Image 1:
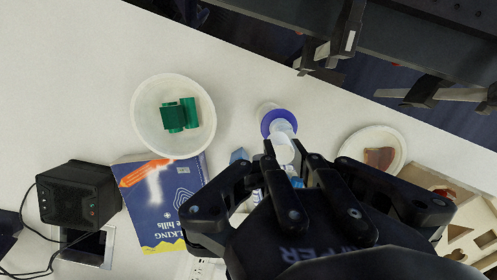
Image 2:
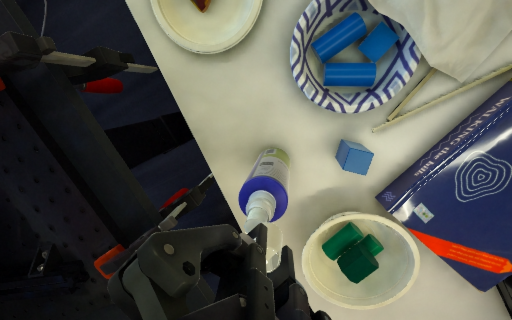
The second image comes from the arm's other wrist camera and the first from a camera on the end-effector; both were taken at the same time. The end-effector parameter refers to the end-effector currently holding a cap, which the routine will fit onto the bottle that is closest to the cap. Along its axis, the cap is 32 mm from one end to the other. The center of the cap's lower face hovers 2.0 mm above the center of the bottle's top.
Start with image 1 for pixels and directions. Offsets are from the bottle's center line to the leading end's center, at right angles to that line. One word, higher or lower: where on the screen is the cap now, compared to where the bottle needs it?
lower
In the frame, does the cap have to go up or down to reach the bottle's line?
It has to go up in the frame.
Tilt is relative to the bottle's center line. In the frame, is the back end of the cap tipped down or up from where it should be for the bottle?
down
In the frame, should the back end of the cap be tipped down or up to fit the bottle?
up
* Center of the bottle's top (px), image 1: (287, 137)
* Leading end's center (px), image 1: (277, 142)
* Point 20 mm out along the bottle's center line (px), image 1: (292, 143)
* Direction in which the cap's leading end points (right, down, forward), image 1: [-0.02, -0.35, 0.94]
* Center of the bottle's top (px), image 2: (254, 228)
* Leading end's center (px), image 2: (267, 236)
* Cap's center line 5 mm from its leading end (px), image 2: (267, 239)
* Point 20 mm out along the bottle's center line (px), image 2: (250, 242)
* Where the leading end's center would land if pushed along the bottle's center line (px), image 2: (267, 234)
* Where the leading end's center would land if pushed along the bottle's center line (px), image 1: (277, 141)
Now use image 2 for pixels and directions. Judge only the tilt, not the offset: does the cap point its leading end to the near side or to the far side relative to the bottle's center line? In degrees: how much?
4° to the far side
